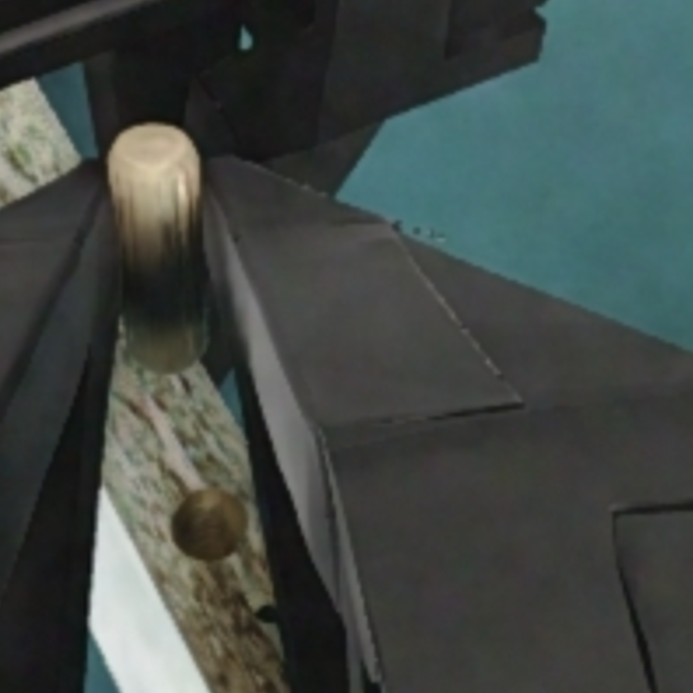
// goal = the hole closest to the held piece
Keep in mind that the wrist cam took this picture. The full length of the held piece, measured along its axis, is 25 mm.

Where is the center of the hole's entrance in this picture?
(209, 523)
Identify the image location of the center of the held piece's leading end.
(167, 355)
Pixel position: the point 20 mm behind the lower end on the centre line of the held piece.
(154, 185)
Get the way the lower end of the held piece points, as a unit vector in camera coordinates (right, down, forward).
[0.05, 0.81, 0.59]
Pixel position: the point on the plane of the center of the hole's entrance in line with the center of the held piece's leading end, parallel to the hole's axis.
(174, 457)
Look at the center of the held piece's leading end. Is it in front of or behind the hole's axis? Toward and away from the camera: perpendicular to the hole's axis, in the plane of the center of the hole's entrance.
Behind
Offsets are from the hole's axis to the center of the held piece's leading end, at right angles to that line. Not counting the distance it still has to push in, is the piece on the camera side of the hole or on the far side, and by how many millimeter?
On the far side, 7.9 mm.
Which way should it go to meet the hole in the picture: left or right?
Right
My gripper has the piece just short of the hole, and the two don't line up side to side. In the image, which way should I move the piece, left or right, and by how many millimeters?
Right, 3.2 mm
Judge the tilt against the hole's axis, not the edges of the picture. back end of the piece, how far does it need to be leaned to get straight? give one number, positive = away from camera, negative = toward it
-14°
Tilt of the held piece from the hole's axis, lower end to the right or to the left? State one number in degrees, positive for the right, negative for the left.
1
